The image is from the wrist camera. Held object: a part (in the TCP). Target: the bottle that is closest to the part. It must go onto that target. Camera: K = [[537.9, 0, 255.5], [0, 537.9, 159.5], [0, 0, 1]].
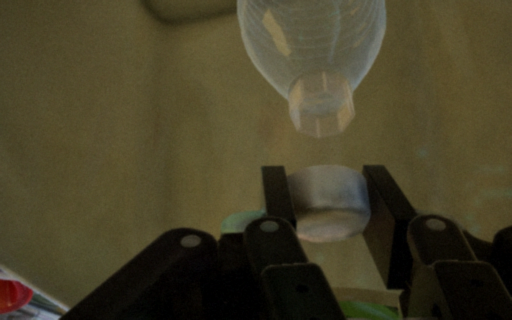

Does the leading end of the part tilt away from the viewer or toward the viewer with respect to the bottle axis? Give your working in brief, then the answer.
If it were straight, the part would be seen about 50° from end-on
It's seen about 62° from end-on
Its back end leans 62 - 50 = 12° away from the viewer, so its leading end points toward the viewer
So: Toward
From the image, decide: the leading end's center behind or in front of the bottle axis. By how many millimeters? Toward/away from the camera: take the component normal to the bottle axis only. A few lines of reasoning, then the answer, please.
Leading end at (322, 185), bottle at (322, 115)
Gap along the axis ≈ 30.3 mm
Pushed straight on, it lands at (316, 120)
Its miss has a component of 4.7 px away from the viewer
Scale that way ≈ 2.08 px/mm
Offset = 4.7 / 2.08 = 2.3 mm
So: Behind, 2.3 mm
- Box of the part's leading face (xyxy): [278, 163, 367, 204]
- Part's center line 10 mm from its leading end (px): (325, 214)
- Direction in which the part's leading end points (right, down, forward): [-0.02, -0.86, 0.51]
